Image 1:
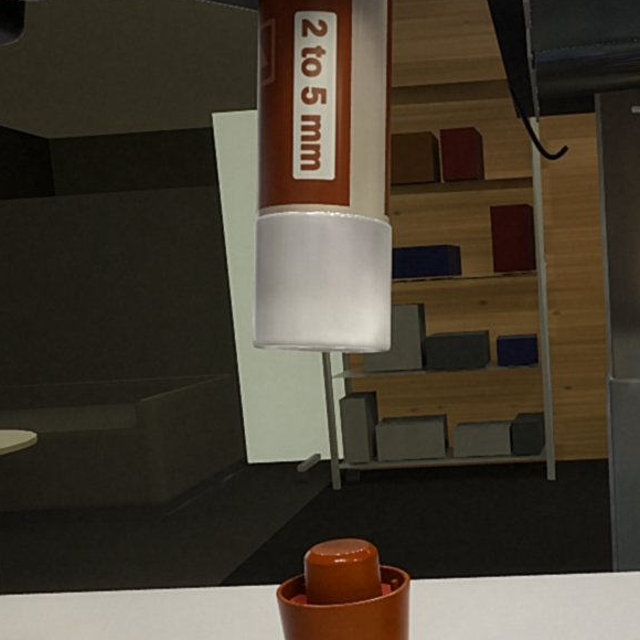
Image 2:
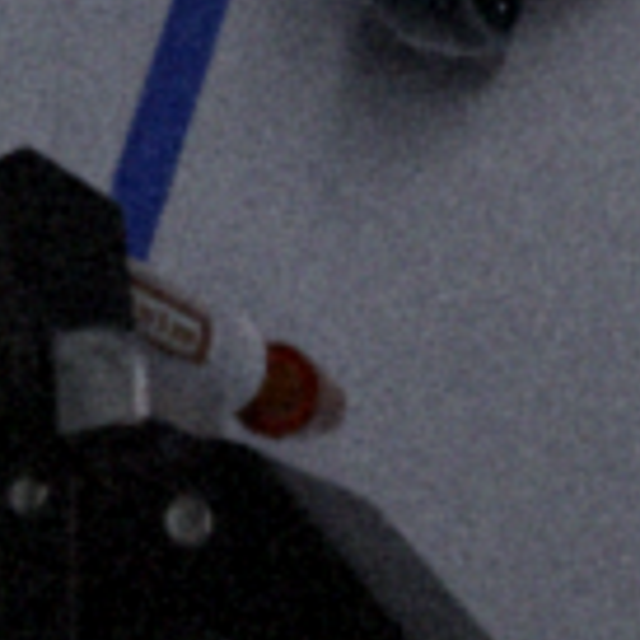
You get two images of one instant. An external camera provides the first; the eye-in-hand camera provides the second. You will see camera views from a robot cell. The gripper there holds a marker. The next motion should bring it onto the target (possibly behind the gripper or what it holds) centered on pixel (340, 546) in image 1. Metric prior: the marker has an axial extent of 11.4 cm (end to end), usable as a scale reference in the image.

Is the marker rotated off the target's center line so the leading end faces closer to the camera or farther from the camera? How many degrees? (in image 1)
closer, 6°
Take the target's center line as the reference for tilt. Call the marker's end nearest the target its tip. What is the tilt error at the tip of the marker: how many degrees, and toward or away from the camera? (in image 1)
6° toward the camera
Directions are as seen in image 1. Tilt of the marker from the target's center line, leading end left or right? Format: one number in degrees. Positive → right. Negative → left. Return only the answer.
-5
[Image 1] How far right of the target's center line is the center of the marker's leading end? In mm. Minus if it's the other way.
-0.2
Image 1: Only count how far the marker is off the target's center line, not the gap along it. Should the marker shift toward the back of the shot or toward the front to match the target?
Toward the back
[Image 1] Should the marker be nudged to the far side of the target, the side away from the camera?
Yes
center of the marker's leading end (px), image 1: (322, 349)
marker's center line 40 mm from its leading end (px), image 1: (325, 46)
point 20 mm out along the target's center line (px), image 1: (328, 406)
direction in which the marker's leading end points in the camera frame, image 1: [-0.02, 1.00, 0.03]
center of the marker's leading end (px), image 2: (219, 364)
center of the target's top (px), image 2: (261, 385)
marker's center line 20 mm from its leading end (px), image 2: (155, 333)
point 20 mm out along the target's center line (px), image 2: (217, 370)
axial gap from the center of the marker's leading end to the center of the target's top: 28.2 mm
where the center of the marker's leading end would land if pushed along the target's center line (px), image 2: (281, 387)
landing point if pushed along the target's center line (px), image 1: (339, 554)
